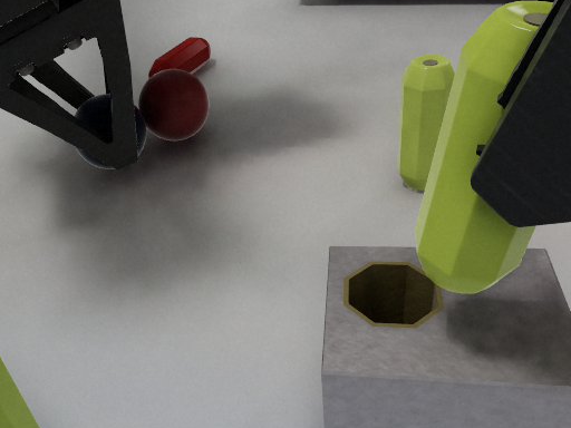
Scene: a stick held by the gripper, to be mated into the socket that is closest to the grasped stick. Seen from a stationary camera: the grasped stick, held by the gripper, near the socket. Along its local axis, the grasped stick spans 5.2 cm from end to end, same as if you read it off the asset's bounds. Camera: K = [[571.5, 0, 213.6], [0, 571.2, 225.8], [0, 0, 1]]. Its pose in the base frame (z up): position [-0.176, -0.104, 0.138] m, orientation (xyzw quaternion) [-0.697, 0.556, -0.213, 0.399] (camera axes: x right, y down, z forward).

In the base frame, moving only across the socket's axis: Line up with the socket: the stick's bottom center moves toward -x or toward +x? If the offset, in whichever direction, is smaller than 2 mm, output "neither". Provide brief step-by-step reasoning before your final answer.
Move to the right ≈ -12.8 mm, along [-0.04, -1.00, 0.00]
Move away from the viewer ≈ 7.9 mm, along [1.00, -0.04, 0.00]
x: -12.8 × -0.04 + 7.9 × 1.0 = 8.4 mm
Final answer: +x
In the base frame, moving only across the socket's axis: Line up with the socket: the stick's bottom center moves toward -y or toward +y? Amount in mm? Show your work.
Move to the right ≈ -12.8 mm, along [-0.04, -1.00, 0.00]
Move away from the viewer ≈ 7.9 mm, along [1.00, -0.04, 0.00]
y: -12.8 × -1.0 + 7.9 × -0.04 = 12.5 mm
Final answer: 12.5 mm +y
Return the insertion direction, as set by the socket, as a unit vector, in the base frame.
[0.00, 0.00, -1.00]
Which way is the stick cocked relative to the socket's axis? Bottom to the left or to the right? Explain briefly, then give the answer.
Bottom at (456, 271)
50 mm back along its center line: (539, 29)
If it were straight, that would be at (490, 26)
The difference has a component of 49.2 px to the right
At about 7.44 px/mm, that's 49.2 / 7.44 = 6.6 mm
Its rear end leans asin(6.6 / 50) = 8° that way, so its bottom points to the left
Final answer: left
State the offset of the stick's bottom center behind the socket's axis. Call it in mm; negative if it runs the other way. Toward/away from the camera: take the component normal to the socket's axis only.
-7.9
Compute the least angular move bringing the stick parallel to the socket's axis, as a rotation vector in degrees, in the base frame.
[-8, 1, 0]
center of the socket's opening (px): (391, 292)
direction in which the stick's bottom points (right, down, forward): [0.03, 0.77, 0.64]
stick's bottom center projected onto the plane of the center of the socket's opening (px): (448, 324)
